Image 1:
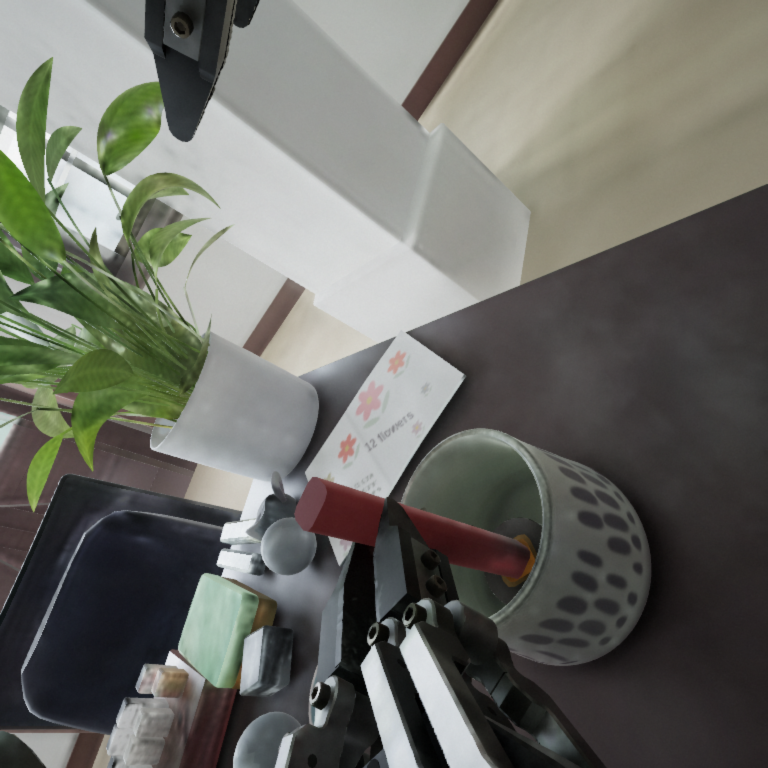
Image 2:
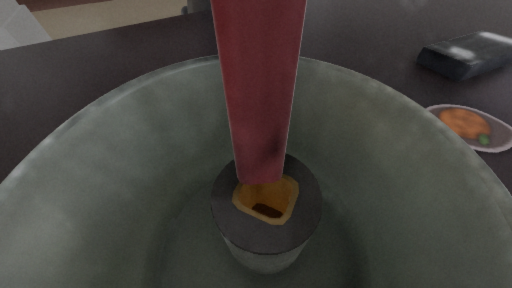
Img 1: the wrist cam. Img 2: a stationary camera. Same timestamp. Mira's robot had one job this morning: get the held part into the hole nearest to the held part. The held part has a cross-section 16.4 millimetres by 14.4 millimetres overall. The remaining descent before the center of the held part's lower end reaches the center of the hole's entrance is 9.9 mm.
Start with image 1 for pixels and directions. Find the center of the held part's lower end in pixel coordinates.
(514, 558)
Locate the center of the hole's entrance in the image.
(516, 560)
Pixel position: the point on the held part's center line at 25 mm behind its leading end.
(483, 550)
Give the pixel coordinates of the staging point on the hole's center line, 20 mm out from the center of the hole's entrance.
(492, 552)
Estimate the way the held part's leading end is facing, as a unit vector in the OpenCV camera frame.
[0.73, 0.37, 0.57]
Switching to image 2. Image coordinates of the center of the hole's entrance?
(265, 192)
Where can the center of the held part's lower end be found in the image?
(258, 167)
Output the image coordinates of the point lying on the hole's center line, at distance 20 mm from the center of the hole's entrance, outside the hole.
(266, 163)
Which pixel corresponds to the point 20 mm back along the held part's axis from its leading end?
(258, 126)
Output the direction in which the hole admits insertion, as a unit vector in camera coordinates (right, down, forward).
[0.03, 0.65, 0.76]
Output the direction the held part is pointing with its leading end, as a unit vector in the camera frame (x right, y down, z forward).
[0.02, 0.69, 0.72]
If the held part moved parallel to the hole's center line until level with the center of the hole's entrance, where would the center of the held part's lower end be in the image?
(259, 180)
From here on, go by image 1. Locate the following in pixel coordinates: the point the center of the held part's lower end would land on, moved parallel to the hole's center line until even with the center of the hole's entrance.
(526, 562)
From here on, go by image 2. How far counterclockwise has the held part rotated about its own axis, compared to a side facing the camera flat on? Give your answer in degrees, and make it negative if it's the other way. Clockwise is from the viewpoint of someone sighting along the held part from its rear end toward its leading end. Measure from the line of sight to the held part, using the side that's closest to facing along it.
5.8
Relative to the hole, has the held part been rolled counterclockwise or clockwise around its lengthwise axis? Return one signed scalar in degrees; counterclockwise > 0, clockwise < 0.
30.8
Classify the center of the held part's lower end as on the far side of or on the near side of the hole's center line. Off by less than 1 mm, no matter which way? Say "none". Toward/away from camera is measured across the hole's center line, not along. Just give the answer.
Far side
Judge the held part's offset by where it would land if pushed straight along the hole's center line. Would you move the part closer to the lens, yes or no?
Yes
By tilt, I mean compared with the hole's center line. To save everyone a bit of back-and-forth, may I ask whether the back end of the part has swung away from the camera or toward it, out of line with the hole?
Away
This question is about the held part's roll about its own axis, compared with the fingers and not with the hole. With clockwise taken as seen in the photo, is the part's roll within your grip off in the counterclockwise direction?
Yes
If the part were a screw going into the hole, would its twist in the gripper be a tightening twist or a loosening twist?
It would be a loosening twist of 19.7 degrees.
